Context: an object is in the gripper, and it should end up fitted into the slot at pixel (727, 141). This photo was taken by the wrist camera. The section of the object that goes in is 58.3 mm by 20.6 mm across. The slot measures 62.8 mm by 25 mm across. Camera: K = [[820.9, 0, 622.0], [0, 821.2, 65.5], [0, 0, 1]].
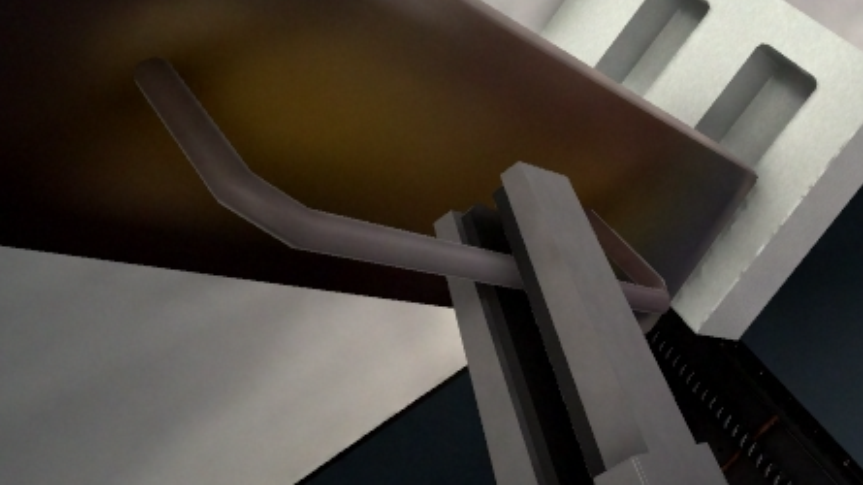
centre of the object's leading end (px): (682, 237)
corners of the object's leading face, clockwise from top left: (714, 141), (762, 177), (648, 336), (606, 293)
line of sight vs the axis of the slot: 30.0°
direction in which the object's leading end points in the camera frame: [0.51, 0.33, 0.79]
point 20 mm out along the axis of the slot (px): (697, 123)
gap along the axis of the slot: 3 mm
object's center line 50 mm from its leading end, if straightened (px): (587, 204)
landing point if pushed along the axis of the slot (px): (686, 238)

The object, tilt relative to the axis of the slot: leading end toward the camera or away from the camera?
away

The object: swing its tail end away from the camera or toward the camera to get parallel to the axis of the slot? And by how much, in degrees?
away, 1.7°

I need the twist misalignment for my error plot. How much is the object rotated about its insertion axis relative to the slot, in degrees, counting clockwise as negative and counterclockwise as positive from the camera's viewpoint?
3.3°

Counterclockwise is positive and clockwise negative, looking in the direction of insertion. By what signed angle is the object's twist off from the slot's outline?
+3.3°

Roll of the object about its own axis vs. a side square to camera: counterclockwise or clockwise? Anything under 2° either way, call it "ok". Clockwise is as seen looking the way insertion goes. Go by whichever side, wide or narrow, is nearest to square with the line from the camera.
clockwise
